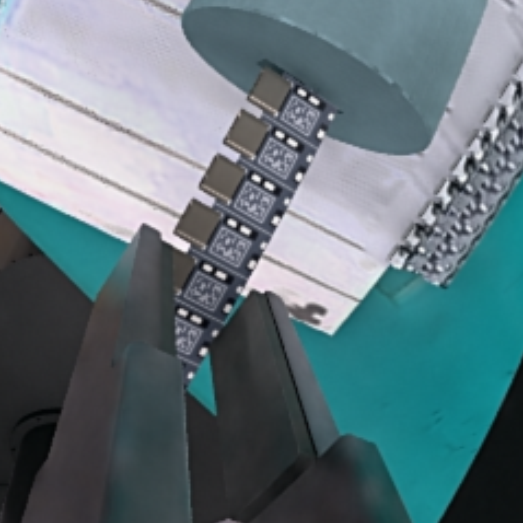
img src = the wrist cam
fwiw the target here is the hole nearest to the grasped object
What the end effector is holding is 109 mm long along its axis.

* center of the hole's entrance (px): (302, 87)
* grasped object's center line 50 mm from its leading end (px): (198, 287)
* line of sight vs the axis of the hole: 72.3 degrees
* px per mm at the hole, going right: 4.3
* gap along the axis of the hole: 1.6 mm
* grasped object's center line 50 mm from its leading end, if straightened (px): (197, 286)
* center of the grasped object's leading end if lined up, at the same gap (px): (299, 93)
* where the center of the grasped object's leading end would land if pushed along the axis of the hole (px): (306, 79)
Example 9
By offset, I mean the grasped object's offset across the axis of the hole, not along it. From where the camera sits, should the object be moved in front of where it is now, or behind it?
behind
